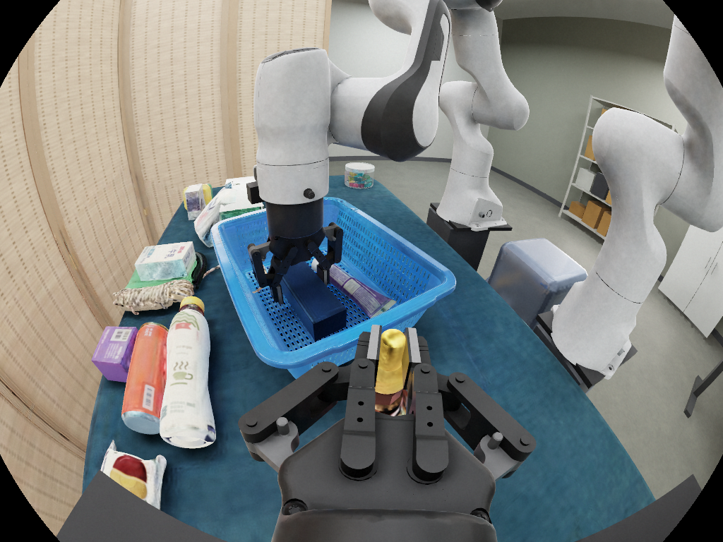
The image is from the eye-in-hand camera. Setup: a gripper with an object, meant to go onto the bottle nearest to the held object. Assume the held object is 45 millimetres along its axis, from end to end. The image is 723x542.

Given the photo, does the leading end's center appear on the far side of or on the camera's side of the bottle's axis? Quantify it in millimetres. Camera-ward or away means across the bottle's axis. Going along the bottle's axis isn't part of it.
far side, 4.1 mm
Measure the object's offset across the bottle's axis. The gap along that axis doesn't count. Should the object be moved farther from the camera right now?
No
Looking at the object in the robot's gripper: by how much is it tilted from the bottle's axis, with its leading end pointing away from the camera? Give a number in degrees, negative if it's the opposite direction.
3
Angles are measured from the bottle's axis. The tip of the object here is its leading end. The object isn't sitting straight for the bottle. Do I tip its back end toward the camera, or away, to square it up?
Away
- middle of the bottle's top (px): (384, 380)
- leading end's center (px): (385, 374)
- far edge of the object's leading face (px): (390, 355)
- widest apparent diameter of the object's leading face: 47 px
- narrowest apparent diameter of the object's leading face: 39 px
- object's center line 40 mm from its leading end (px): (392, 342)
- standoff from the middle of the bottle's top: 2.3 mm
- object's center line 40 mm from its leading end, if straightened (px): (393, 340)
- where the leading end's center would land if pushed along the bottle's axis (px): (385, 375)
